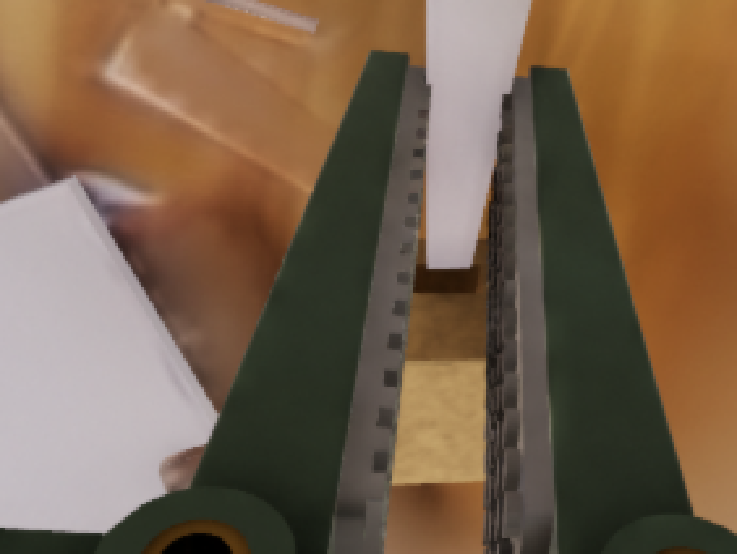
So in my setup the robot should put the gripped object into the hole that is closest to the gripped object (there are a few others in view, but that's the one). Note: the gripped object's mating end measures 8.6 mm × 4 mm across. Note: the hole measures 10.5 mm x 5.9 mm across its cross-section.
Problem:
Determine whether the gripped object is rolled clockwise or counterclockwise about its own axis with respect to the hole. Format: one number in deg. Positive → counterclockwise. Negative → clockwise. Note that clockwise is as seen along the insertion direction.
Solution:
-2
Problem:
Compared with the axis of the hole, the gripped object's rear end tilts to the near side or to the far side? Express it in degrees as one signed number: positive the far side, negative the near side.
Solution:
-11
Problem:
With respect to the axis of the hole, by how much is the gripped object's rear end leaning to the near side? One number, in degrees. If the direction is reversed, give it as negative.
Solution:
11
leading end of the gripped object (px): [448, 258]
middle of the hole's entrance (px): [446, 278]
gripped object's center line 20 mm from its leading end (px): [456, 172]
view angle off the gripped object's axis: 34 degrees
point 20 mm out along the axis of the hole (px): [458, 177]
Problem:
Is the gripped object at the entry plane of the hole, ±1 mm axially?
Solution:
no
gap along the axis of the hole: 0.47 cm
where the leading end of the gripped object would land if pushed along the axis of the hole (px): [446, 280]
